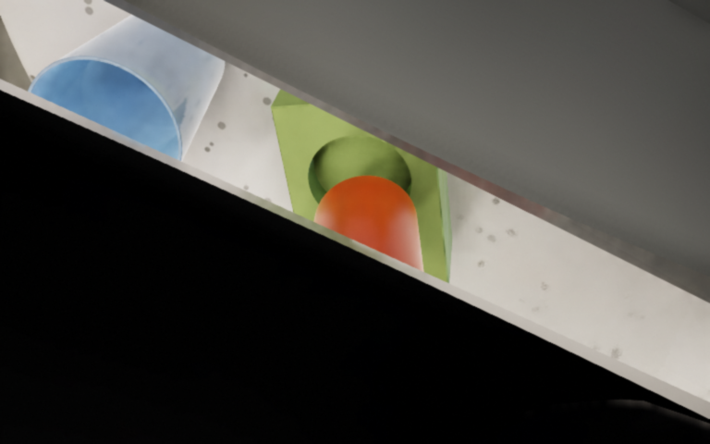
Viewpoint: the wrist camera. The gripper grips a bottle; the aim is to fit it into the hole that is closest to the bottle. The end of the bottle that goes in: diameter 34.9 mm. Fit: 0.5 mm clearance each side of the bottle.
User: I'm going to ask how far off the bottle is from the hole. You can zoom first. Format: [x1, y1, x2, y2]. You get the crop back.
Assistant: [220, 100, 460, 340]
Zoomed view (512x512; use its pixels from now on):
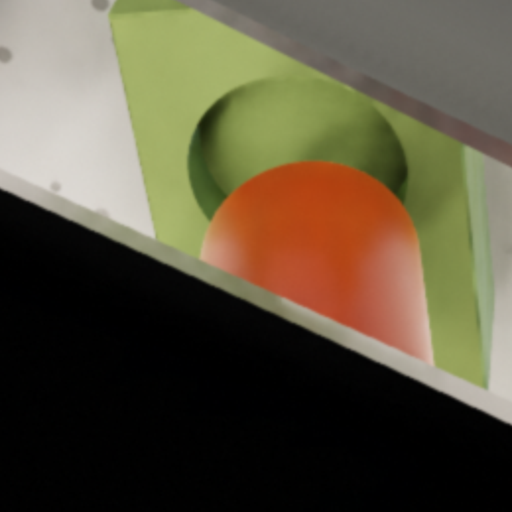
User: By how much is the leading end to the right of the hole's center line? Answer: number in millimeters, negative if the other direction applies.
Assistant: +5.4
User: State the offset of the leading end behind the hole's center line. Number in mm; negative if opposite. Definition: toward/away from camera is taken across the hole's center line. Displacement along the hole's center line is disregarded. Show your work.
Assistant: Leading end at (310, 259), hole at (296, 173)
Gap along the axis ≈ 13.0 mm
Pushed straight in, it lands at (320, 215)
Its miss has a component of 34.7 px away from the viewer
Scale that way ≈ 5.24 px/mm
Offset = 34.7 / 5.24 = 6.6 mm
So: +6.6
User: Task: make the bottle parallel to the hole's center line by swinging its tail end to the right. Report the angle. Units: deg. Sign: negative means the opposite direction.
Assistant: -8
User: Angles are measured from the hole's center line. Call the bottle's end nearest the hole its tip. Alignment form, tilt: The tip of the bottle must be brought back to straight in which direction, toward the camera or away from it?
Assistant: The tip must be brought back 12° toward the camera.
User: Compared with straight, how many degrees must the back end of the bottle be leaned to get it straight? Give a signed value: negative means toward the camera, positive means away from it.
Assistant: +12°
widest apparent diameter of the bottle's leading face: 217 px
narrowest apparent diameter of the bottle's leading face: 197 px
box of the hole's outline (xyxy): [188, 75, 407, 264]
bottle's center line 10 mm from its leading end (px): (313, 285)
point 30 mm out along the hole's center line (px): (268, 277)
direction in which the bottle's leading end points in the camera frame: [-0.04, -0.40, 0.91]
